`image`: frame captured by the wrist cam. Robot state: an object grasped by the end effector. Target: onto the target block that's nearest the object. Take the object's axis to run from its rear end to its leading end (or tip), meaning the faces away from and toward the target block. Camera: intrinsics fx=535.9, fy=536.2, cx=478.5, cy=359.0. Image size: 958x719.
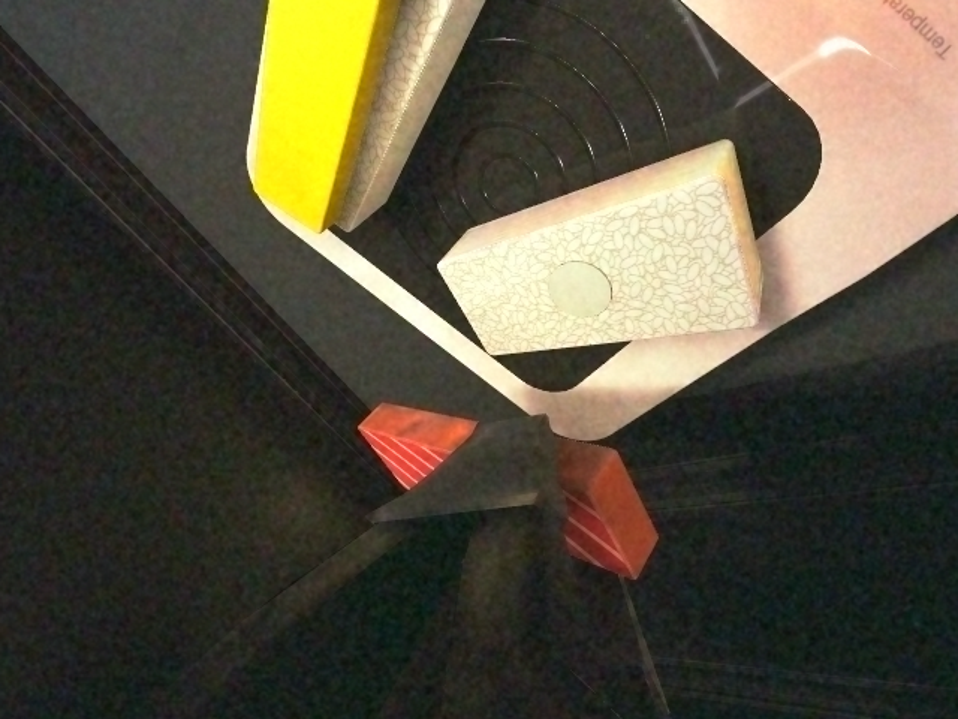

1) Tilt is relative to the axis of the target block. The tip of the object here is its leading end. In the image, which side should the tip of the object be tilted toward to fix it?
Left
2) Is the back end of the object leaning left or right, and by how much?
Left, 11°
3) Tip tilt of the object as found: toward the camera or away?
As found, the tip is tilted 10° toward the camera.
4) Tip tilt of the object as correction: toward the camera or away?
As correction, the tip should be tilted 10° away from the camera.
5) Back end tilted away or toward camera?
away
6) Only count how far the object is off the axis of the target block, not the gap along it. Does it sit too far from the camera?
Yes.
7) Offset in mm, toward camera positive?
-25.3 mm
